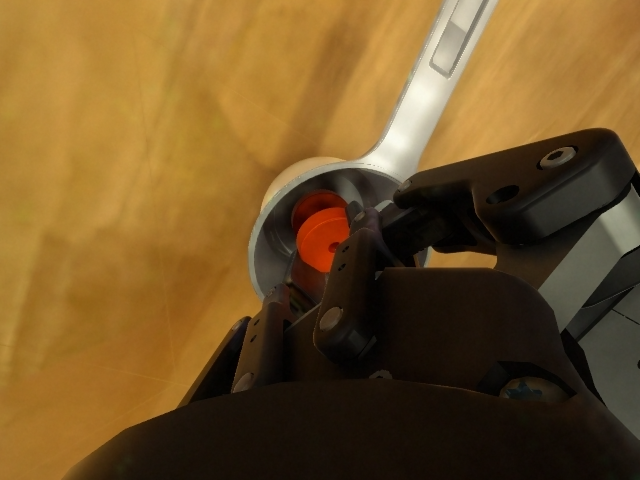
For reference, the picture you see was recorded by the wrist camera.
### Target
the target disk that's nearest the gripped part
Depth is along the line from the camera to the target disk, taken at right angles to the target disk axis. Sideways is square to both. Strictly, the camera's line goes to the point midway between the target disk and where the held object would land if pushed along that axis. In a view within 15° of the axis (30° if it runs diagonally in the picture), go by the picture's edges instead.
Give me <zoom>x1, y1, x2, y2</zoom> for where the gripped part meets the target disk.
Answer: <zoom>280, 180, 410, 310</zoom>
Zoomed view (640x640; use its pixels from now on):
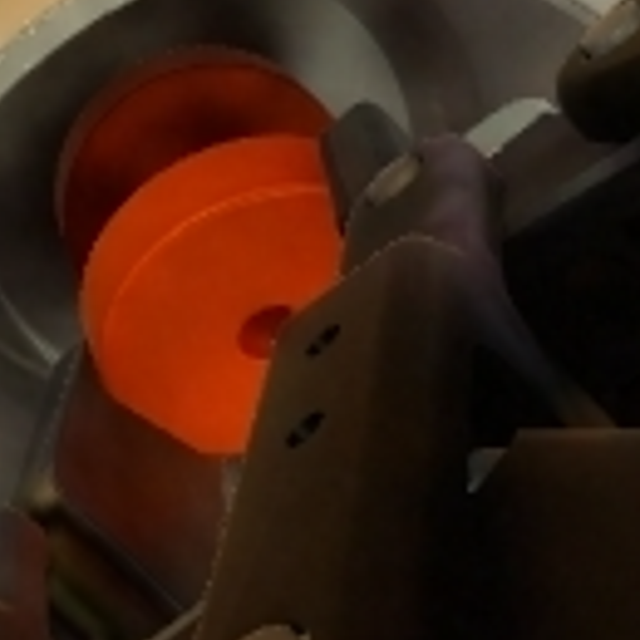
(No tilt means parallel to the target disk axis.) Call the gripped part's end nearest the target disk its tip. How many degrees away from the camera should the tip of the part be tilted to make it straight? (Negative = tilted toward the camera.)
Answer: 16°
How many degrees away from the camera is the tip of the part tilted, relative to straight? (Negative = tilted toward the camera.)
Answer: -16°
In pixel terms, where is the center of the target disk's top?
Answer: x=214, y=213
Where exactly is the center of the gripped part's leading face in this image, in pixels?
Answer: x=243, y=274
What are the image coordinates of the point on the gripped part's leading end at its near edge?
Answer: x=173, y=159
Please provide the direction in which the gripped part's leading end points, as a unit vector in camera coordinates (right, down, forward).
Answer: [-0.28, -0.62, 0.73]
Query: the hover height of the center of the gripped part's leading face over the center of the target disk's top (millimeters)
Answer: 18
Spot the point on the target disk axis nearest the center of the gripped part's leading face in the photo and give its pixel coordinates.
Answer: x=249, y=271
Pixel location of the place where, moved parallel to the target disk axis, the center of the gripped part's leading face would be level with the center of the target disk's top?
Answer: x=209, y=215
